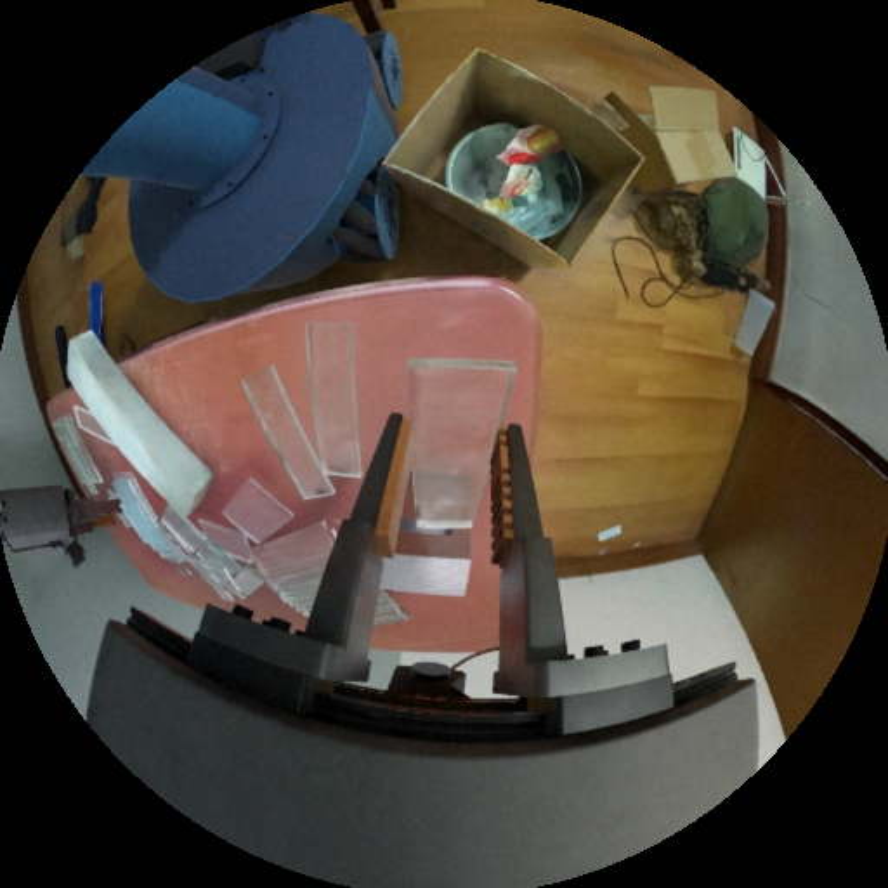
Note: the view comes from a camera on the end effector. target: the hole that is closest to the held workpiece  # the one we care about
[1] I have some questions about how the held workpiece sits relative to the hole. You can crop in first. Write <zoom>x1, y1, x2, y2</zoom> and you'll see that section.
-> <zoom>260, 330, 540, 610</zoom>
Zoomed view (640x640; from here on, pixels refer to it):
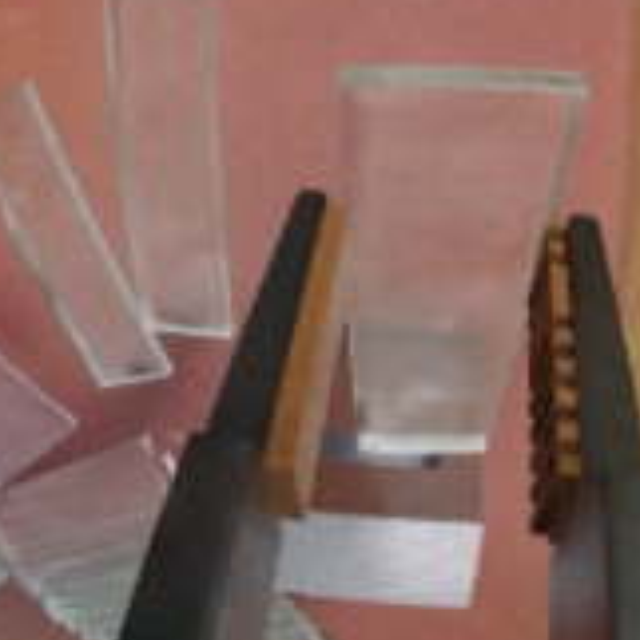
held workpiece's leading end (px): (421, 444)
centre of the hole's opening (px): (368, 448)
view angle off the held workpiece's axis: 24°
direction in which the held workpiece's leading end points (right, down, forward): [-0.04, 0.62, 0.78]
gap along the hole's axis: 3.2 mm
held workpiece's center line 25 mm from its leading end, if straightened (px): (428, 349)
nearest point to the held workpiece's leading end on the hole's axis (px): (368, 437)
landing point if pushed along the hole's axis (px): (421, 454)
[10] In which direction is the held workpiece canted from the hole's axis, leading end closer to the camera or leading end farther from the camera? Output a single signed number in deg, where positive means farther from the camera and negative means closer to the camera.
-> 21
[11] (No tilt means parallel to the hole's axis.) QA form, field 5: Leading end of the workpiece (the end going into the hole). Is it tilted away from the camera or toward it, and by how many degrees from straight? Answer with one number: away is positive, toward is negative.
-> 21°
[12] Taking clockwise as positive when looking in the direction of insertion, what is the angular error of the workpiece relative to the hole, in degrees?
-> -5°
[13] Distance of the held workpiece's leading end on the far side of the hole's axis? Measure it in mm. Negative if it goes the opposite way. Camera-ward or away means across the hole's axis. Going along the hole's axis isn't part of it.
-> -1.4
